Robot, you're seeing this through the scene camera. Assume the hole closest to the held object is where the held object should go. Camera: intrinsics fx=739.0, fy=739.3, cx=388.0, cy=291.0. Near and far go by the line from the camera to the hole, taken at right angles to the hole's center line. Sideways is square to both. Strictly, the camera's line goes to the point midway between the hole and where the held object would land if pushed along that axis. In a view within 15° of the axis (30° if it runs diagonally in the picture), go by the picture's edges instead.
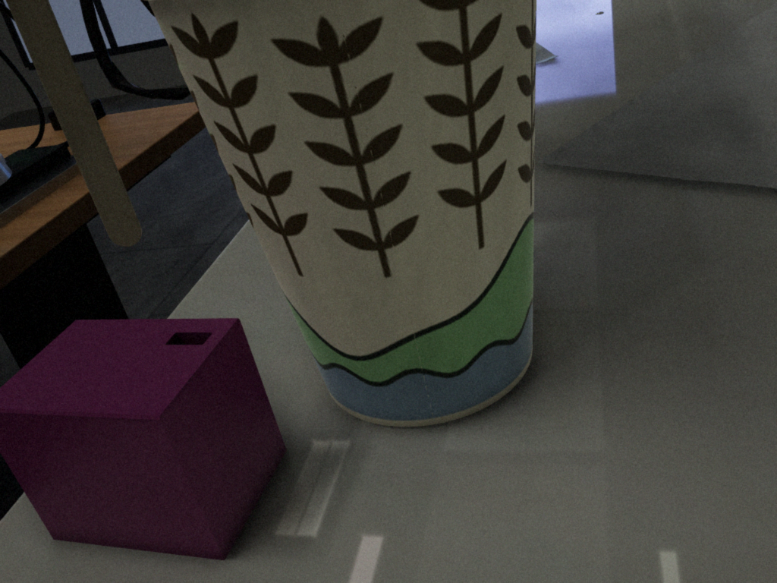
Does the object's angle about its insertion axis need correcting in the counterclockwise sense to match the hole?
No.
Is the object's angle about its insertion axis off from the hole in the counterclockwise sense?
Yes.
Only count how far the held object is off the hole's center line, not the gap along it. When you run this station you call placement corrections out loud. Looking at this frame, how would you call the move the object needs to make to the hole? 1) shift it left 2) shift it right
2
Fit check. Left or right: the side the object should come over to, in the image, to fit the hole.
Right
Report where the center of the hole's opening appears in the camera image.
[188, 338]
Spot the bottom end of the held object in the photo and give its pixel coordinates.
[130, 245]
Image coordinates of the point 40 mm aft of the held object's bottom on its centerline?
[48, 51]
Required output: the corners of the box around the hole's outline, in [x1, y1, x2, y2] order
[164, 332, 213, 344]
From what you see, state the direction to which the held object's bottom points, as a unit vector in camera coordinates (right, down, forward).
[0.20, 0.85, 0.49]
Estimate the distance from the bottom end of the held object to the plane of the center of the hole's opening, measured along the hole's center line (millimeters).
26 mm
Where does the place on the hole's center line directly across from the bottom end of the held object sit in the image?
[148, 238]
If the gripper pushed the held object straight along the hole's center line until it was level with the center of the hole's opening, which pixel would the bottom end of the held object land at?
[172, 345]
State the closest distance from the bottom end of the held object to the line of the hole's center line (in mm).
4 mm
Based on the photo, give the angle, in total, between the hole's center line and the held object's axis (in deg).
0°
